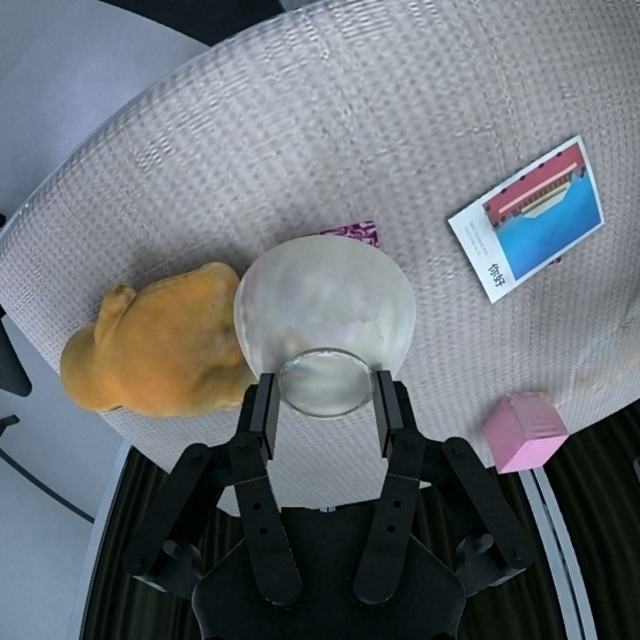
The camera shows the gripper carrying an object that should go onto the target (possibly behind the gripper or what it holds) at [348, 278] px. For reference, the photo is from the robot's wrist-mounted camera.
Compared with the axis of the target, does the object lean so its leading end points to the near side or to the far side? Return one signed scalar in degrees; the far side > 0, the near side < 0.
+2

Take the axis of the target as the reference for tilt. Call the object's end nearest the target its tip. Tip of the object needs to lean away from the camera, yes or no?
No

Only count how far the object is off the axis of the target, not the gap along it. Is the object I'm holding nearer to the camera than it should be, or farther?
It's nearer than it should be.

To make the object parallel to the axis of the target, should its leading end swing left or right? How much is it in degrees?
0°

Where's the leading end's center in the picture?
(324, 320)

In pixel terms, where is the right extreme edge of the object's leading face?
(415, 313)

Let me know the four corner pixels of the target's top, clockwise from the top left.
(297, 237), (374, 219), (391, 315), (325, 328)

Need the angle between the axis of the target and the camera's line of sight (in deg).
29

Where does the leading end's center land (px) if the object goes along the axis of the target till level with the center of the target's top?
(324, 274)

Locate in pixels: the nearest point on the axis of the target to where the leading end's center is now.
(354, 325)
